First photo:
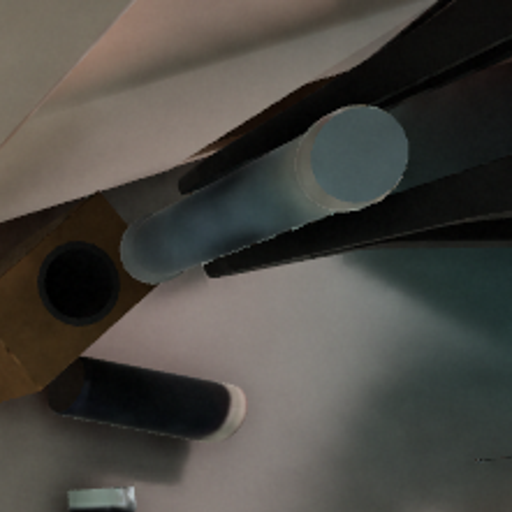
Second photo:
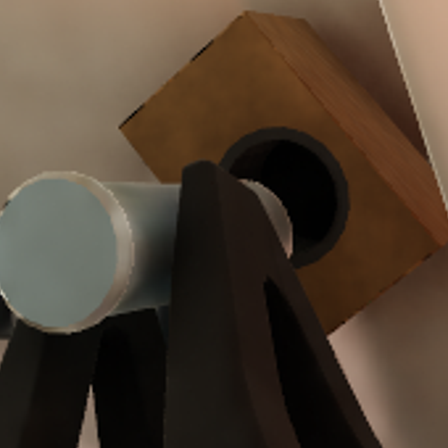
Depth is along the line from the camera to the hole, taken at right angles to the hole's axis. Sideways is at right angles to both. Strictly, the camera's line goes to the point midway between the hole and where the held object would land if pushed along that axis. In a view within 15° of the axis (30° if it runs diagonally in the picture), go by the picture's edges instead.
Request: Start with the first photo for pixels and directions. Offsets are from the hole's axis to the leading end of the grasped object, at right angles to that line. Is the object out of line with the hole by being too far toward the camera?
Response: No

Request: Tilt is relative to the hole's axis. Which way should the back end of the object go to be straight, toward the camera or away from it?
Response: Away from the camera, by 8°.

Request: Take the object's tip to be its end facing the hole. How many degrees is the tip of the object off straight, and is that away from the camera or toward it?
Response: 8°, away from the camera

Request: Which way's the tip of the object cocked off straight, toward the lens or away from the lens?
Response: Away
